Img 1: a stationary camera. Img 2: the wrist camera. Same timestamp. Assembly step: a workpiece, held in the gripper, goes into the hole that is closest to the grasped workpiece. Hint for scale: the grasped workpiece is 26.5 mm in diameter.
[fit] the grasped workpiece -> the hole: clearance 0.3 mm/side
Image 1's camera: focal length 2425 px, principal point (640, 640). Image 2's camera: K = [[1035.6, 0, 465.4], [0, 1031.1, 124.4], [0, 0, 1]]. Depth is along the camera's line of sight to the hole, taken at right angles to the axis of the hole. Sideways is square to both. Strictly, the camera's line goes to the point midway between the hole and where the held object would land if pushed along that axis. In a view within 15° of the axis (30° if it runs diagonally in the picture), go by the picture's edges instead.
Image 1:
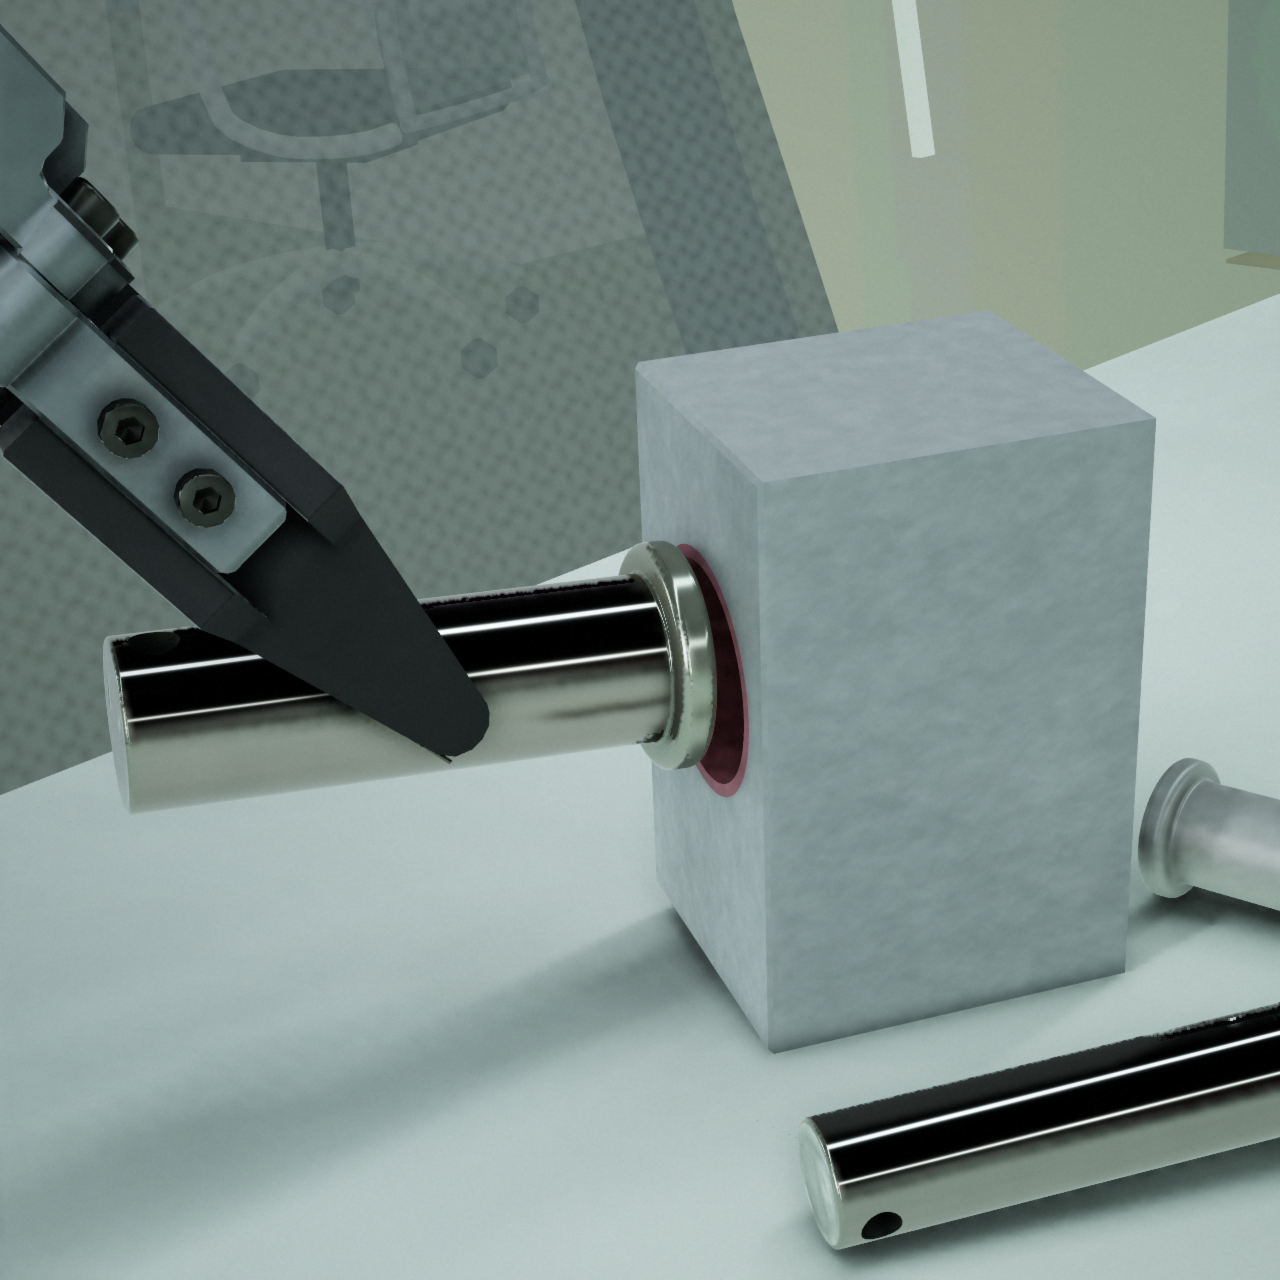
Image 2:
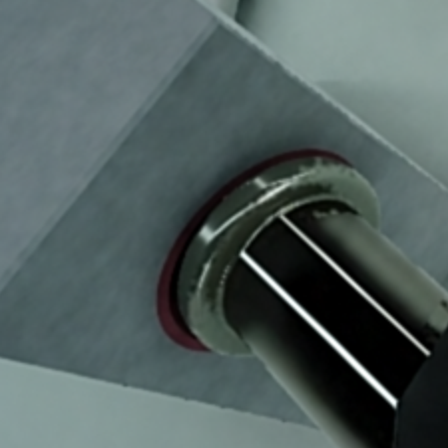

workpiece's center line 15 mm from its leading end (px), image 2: (349, 323)
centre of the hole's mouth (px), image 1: (703, 670)
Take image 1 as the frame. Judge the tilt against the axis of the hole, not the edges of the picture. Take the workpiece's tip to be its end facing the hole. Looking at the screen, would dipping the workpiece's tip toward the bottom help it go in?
No
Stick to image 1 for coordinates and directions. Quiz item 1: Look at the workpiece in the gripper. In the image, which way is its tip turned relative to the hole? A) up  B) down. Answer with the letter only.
B
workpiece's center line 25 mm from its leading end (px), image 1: (472, 680)
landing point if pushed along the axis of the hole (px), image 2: (259, 233)
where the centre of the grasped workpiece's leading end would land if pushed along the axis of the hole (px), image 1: (707, 648)
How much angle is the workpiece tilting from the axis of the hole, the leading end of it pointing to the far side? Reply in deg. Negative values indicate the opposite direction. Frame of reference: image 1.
1
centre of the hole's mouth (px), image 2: (266, 253)
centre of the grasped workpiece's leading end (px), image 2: (274, 248)
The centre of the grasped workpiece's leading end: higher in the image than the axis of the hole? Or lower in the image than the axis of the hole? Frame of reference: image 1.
higher
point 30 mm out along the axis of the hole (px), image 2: (425, 410)
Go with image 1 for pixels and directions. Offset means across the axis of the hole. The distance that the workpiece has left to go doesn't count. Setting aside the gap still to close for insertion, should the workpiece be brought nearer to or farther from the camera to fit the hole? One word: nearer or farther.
farther
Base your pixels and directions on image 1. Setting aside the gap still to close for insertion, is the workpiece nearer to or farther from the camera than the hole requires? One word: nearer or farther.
nearer
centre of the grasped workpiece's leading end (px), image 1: (680, 653)
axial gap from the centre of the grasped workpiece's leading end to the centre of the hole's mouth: 3.3 mm
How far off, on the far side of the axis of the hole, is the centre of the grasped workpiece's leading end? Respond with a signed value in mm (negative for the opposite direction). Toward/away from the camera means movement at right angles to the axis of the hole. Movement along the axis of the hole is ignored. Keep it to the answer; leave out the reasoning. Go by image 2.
-4.1
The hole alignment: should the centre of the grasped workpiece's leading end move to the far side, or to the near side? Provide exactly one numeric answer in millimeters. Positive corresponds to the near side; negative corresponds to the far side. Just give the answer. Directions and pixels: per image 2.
-4.1
